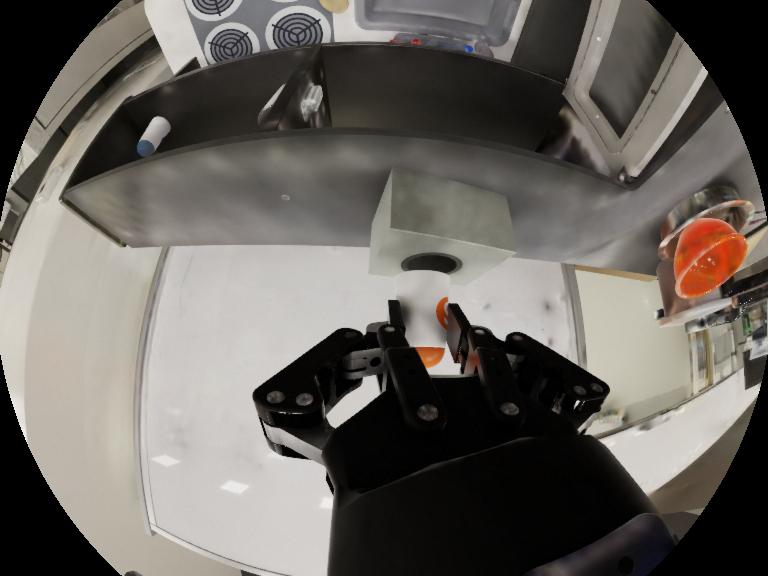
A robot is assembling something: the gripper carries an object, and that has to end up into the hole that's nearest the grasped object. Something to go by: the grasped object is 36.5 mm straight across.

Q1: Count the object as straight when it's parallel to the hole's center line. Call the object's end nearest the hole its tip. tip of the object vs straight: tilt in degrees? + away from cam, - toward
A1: -4°
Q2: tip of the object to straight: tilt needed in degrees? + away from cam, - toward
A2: +4°
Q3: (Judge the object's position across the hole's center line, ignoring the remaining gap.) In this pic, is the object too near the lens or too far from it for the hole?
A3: Too near
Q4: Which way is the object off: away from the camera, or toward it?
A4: toward
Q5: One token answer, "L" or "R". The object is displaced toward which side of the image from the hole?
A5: L
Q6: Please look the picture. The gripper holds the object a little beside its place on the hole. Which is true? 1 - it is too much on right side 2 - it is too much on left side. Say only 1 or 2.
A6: 2
